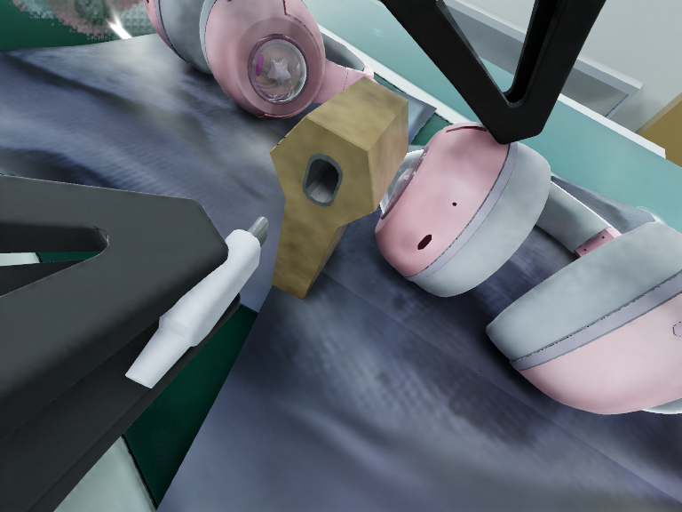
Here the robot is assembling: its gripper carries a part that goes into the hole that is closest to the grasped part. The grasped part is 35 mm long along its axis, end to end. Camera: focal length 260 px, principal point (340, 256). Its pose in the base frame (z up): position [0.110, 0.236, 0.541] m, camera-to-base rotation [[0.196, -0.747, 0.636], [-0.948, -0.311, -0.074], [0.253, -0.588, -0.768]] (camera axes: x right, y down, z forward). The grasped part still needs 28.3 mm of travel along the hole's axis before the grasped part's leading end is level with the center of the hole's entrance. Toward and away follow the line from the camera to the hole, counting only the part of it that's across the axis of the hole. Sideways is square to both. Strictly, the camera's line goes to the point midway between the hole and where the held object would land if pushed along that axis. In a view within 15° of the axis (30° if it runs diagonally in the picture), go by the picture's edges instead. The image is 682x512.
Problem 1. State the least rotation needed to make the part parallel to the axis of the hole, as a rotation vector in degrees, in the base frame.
[0, -1, -5]

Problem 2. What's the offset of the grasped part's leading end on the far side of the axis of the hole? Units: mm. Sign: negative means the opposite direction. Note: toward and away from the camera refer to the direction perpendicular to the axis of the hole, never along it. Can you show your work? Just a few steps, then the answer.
Leading end at (262, 229), hole at (321, 182)
Gap along the axis ≈ 28.3 mm
Pushed straight in, it lands at (317, 172)
Its miss has a component of 4.4 px nearer to the camera
Scale that way ≈ 2.59 px/mm
Offset = 4.4 / 2.59 = 1.7 mm
So: -1.7

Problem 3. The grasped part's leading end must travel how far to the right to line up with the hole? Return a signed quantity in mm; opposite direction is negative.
2.7

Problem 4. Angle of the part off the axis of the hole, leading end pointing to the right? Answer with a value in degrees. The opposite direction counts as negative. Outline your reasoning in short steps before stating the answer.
Leading end at (262, 229)
30 mm back along its center line: (162, 352)
If it were straight, that would be at (149, 346)
The difference has a component of 13.8 px to the right
At about 6.87 px/mm, that's 13.8 / 6.87 = 2.0 mm
Its tail end leans asin(2.0 / 30) = 4° that way, so its leading end points to the left
So: -4

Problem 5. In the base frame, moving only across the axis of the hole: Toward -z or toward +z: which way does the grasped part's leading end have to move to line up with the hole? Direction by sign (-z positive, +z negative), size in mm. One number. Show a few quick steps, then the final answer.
Move to the right ≈ 2.7 mm, along [-0.19, -0.89, -0.41]
Move further from the camera ≈ 1.7 mm, along [0.08, 0.40, -0.91]
z: 2.7 × -0.41 + 1.7 × -0.91 = -2.7 mm
So: 2.7

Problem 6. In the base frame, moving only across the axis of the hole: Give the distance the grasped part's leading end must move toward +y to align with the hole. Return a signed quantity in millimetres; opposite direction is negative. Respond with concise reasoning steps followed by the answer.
Move to the right ≈ 2.7 mm, along [-0.19, -0.89, -0.41]
Move further from the camera ≈ 1.7 mm, along [0.08, 0.40, -0.91]
y: 2.7 × -0.89 + 1.7 × 0.4 = -1.7 mm
So: -1.7
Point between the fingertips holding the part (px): (221, 255)
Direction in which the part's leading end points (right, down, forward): [0.31, -0.69, 0.66]
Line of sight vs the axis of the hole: 40°
